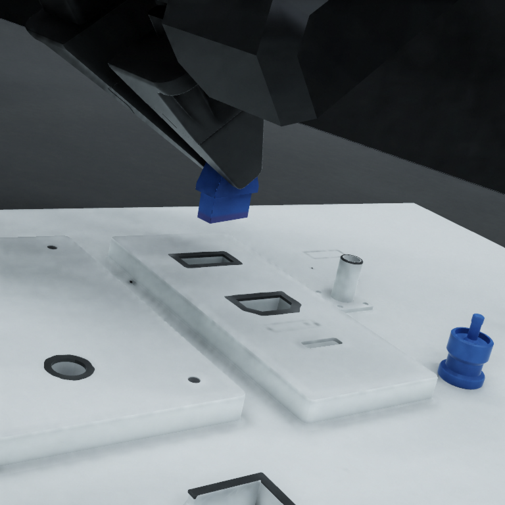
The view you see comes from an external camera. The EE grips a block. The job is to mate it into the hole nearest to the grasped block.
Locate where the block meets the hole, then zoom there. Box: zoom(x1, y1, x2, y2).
zoom(150, 180, 270, 300)
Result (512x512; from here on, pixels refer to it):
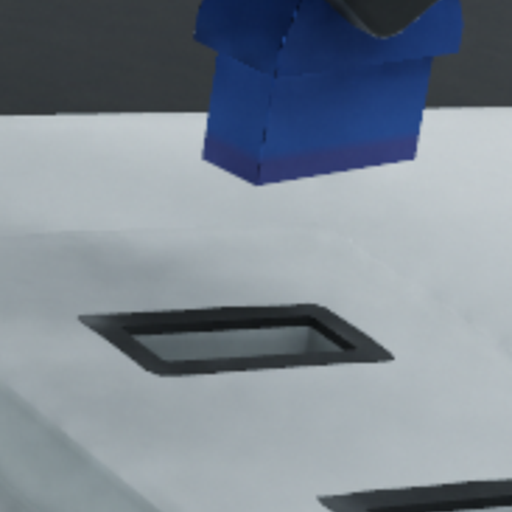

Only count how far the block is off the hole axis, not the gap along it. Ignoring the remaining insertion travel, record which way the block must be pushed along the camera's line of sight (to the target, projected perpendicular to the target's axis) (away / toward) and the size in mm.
Toward, 1.1 mm

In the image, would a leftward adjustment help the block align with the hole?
Yes

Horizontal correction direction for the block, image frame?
left

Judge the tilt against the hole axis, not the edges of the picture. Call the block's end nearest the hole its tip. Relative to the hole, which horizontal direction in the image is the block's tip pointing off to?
Right

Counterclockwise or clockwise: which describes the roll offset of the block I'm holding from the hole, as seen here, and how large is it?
Counterclockwise, 11°.

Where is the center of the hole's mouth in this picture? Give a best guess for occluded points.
(240, 338)

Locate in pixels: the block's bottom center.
(309, 159)

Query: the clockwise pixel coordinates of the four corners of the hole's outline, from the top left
(117, 326), (311, 316), (360, 350), (164, 362)

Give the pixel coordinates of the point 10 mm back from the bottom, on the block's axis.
(329, 43)

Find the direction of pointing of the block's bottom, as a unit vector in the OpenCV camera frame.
[-0.17, 0.92, 0.35]

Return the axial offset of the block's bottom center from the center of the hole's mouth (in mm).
16.0

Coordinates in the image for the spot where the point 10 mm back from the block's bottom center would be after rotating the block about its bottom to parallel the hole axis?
(333, 43)

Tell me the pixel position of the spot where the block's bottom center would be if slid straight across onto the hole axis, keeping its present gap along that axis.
(276, 156)

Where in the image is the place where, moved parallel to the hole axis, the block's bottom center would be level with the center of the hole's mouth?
(273, 340)
